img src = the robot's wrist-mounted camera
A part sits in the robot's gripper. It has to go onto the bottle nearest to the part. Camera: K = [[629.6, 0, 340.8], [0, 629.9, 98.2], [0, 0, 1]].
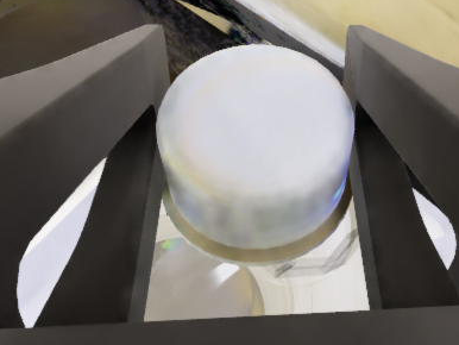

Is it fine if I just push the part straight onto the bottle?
Not yet. Swing the part's rear end 12° to the right and 15° toward the bottom of the picture, pivoting on its leading end. Move the part 1.1 cm to the right and 0.2 cm toward the bottom of the picture. Then guide it straight on.
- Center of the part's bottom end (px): (259, 176)
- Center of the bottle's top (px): (313, 199)
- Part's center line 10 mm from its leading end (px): (257, 143)
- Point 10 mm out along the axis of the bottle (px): (329, 185)
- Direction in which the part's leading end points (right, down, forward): [-0.08, 0.63, 0.77]
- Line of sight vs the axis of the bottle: 21°
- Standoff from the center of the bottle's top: 0.6 cm
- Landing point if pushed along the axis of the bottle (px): (252, 186)
